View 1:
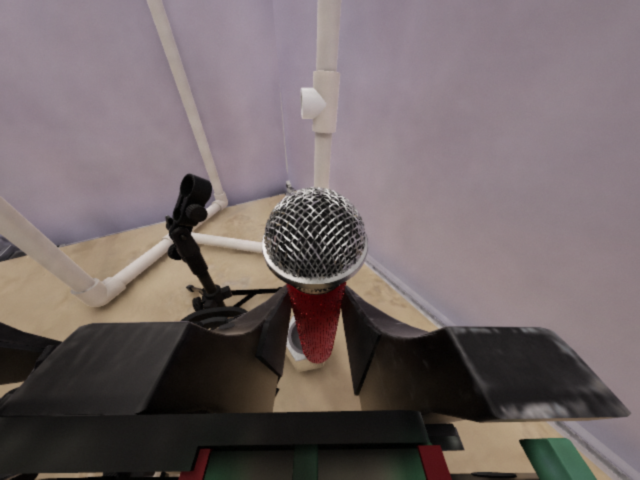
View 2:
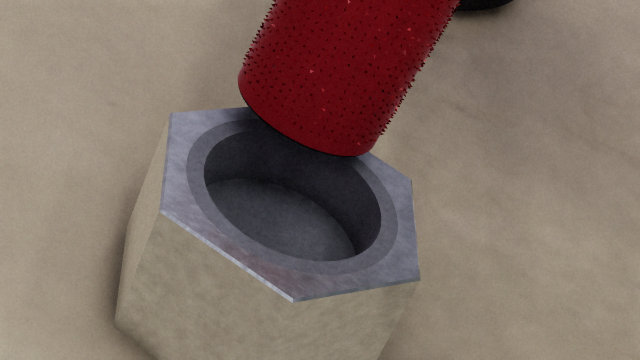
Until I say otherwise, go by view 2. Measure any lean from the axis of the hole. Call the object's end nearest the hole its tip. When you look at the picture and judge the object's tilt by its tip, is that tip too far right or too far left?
The tip is too far left.
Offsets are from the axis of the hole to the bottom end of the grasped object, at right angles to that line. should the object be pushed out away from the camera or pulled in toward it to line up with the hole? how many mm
pulled in toward the camera, 24.0 mm
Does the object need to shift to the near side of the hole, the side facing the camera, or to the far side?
near
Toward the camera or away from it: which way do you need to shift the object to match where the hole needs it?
Toward
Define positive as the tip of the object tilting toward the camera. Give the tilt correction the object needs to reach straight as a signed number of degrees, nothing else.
-8.2
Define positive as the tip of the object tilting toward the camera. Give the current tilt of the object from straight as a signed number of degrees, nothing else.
8.2
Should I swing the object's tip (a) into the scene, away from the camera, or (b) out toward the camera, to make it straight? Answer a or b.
a
